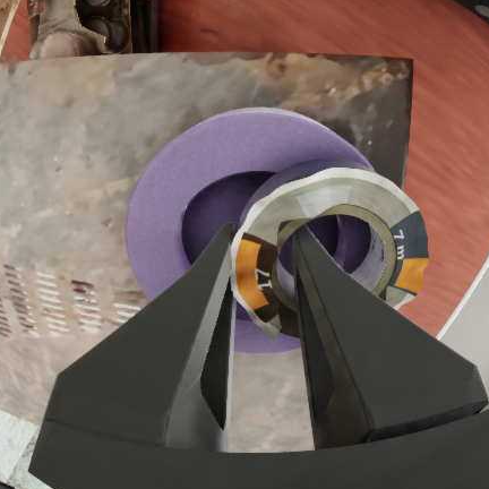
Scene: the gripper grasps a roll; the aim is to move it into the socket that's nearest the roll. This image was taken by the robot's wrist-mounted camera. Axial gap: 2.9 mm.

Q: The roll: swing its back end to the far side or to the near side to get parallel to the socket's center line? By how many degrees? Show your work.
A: If it were straight, the roll would be seen about 28° from end-on
It's seen about 26° from end-on
Its back end leans 28 - 26 = 2° to the near side, so its leading end points to the far side
Final answer: far side, 2°

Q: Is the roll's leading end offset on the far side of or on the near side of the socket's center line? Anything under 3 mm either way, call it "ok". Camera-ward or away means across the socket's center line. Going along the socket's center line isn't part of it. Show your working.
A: Leading end at (324, 242), socket at (259, 254)
Gap along the axis ≈ 2.9 mm
Pushed straight in, it lands at (322, 239)
Its miss has a component of 4.6 px to the near side
Scale that way ≈ 2.45 px/mm
Offset = 4.6 / 2.45 = 1.9 mm
Final answer: ok

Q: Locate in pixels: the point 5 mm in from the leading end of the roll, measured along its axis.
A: (326, 248)

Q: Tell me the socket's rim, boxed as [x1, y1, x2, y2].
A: [173, 170, 345, 321]

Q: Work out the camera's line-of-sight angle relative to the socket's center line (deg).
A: 28°

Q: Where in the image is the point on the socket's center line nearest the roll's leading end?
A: (259, 258)

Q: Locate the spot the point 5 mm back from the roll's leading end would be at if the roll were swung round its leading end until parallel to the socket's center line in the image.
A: (326, 248)
